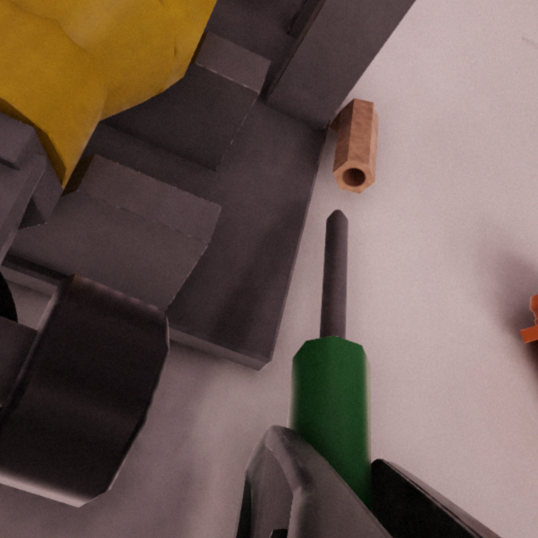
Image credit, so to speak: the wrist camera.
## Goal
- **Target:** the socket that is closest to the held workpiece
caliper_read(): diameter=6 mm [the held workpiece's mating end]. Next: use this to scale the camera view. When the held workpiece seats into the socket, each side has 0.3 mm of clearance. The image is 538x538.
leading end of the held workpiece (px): [337, 212]
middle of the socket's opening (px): [353, 177]
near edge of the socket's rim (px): [354, 168]
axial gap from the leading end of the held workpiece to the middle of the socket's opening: 13.8 mm
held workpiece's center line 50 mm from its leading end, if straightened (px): [321, 356]
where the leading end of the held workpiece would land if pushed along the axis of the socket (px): [341, 181]
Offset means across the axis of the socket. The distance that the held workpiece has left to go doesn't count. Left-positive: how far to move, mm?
-3.5 mm
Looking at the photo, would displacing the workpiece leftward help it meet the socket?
No
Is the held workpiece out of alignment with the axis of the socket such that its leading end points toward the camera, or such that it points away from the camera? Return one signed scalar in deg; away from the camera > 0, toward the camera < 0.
-1
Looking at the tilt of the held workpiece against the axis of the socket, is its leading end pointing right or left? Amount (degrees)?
left, 3°
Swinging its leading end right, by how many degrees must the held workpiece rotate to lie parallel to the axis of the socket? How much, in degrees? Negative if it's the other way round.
3
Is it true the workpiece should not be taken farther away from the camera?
Yes
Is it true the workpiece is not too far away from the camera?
No
